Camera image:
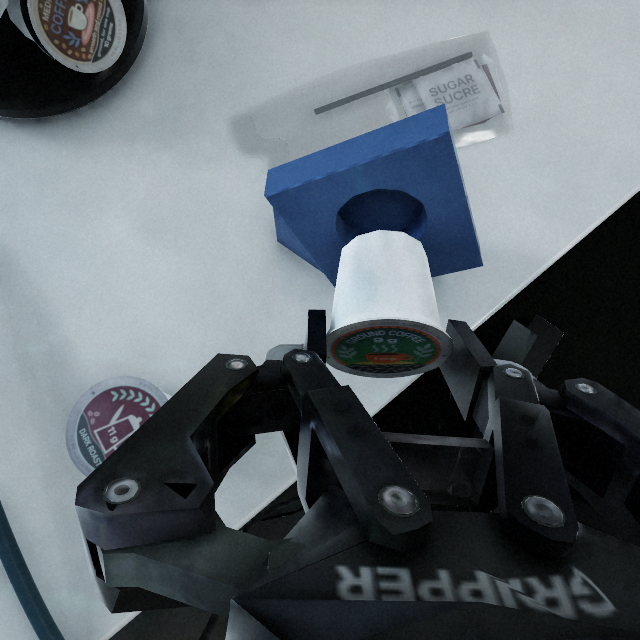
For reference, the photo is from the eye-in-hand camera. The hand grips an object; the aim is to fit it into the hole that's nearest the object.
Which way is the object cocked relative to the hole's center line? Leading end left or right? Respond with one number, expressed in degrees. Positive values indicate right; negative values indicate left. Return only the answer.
0
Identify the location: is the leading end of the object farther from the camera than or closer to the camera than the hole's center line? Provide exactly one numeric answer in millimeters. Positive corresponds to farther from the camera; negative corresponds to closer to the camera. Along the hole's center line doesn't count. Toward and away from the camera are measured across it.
7.4
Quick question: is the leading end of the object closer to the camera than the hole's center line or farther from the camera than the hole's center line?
farther
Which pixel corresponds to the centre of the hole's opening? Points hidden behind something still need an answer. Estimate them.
[380, 223]
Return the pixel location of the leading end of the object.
[382, 257]
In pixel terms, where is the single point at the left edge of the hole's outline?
[334, 226]
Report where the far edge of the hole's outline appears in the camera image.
[381, 253]
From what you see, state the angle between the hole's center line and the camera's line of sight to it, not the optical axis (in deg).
47
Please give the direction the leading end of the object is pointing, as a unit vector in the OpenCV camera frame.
[0.05, -0.86, 0.50]
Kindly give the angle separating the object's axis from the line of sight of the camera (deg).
52
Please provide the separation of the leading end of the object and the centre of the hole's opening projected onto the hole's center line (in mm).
12.7
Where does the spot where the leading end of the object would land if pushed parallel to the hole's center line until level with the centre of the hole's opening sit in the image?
[381, 235]
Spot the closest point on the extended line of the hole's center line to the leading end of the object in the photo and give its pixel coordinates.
[381, 246]
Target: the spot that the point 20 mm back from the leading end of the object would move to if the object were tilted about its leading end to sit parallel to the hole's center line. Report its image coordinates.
[383, 296]
